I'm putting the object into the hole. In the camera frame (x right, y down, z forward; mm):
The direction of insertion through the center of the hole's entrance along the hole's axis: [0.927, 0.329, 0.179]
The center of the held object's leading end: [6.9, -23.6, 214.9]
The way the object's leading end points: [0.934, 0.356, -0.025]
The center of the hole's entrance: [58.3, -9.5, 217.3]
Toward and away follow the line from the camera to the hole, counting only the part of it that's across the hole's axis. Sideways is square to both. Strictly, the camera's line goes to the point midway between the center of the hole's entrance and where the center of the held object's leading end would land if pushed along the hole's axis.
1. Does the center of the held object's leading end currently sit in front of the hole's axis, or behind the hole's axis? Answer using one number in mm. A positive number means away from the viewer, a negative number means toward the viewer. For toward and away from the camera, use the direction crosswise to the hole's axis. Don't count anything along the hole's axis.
6.6

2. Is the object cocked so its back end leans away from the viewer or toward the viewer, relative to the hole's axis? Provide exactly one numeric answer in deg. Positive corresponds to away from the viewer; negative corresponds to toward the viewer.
12

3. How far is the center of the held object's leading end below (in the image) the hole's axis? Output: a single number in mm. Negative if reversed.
4.8
